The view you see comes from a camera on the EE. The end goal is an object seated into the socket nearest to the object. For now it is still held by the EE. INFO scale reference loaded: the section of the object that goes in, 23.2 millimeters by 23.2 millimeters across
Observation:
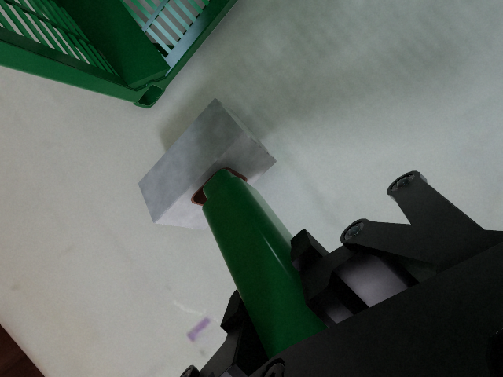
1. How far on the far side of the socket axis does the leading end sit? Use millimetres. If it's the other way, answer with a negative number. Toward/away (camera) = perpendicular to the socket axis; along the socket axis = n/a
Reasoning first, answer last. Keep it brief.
Leading end at (221, 184), socket at (220, 189)
Gap along the axis ≈ 5.2 mm
Pushed straight in, it lands at (217, 177)
Its miss has a component of 12.1 px nearer to the camera
Scale that way ≈ 1.06 px/mm
Offset = 12.1 / 1.06 = 11.4 mm
So: -11.4
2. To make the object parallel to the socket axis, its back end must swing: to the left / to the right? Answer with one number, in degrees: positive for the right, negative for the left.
1
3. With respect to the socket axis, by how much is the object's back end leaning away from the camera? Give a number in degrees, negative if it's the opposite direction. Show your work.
If it were straight, the object would be seen about 56° from end-on
It's seen about 42° from end-on
Its back end leans 56 - 42 = 14° nearer to the camera, so its leading end points further from the camera
So: -14
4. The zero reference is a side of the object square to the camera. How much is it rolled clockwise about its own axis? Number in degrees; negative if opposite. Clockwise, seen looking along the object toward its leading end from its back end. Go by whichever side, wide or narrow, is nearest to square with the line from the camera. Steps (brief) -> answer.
Across its leading end, its midline runs from (211, 195) to (232, 173)
Square to the camera, that would run from (207, 193) to (235, 176)
So it's rolled about 20° anticlockwise
So: -20
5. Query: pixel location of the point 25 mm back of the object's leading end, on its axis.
(241, 217)
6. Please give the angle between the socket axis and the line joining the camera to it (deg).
57
